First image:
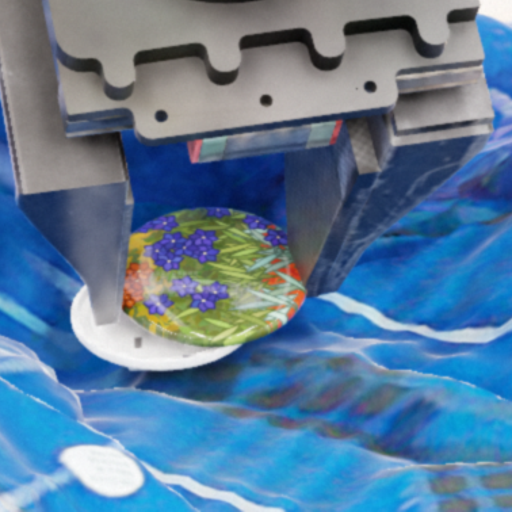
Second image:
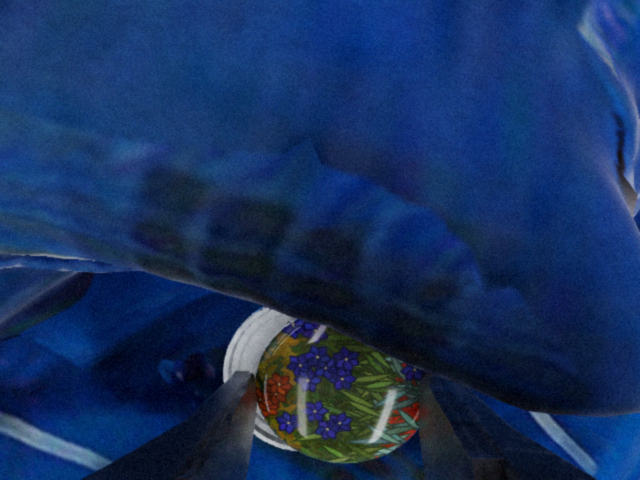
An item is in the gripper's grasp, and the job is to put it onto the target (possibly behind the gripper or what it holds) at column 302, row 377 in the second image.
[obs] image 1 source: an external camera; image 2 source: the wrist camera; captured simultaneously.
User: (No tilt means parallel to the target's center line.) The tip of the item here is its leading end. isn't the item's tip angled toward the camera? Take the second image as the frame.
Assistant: yes

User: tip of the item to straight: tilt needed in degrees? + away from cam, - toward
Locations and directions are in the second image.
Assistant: +10°

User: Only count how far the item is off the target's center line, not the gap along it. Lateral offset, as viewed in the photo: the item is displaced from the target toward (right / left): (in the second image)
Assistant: Right

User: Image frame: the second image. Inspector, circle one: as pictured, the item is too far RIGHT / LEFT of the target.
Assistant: Right
